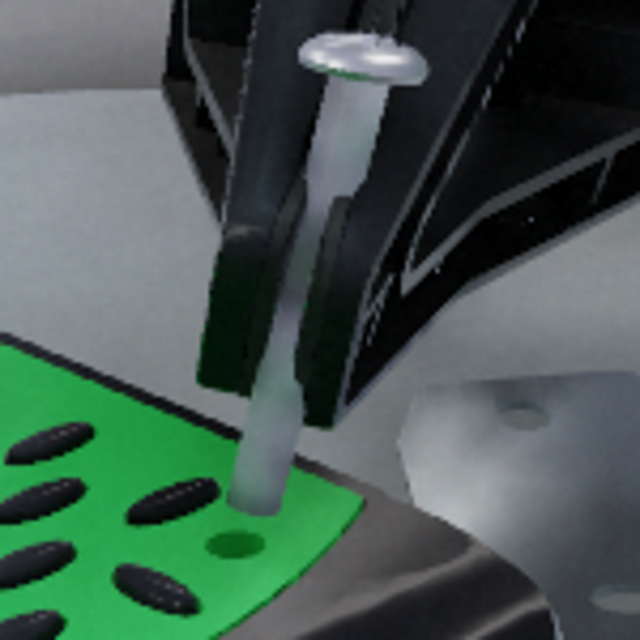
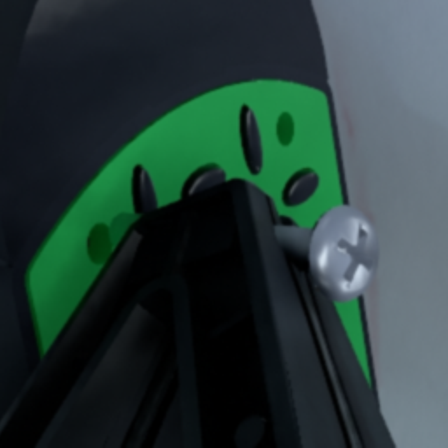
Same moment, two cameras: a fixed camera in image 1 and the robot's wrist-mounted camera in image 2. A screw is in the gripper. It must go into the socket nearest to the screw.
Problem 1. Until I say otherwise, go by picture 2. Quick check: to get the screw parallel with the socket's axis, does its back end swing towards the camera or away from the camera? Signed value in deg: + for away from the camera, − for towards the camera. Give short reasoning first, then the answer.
If it were straight, the screw would be seen about 53° from end-on
It's seen about 38° from end-on
Its back end leans 53 - 38 = 15° towards the camera, so its leading end points away from the camera
Answer: 15

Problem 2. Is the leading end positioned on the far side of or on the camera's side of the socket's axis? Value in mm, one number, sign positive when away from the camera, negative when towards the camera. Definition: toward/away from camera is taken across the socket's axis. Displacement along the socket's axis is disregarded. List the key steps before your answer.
Picture 2: leading end at (123, 231), socket at (100, 244)
Picture 1: leading end at (252, 505), socket at (235, 544)
Let g be the gap along the axis, d the offset away from picture 2's camera, and s the offset downward in picture 2
s ≈ -1.5 mm
In picture 2 it looks 2.3 mm out along the axis: 0.78 g + 0.62 d = 2.3
In picture 1 it looks 1.2 mm across the axis (right is positive): -0.96 d - 0.29 s = 1.2
Solving: g = 3.6 mm, d = -0.8 mm
Answer: -0.8

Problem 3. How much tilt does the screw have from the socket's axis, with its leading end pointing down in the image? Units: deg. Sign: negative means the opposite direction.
-1
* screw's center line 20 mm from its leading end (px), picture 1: (324, 217)
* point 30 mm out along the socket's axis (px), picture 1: (228, 117)
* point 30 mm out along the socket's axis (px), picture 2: (366, 265)
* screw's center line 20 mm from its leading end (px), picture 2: (263, 245)
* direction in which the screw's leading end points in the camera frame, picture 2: [-0.60, 0.04, 0.80]
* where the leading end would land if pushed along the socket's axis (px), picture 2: (96, 229)
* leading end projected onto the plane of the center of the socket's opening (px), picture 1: (253, 551)
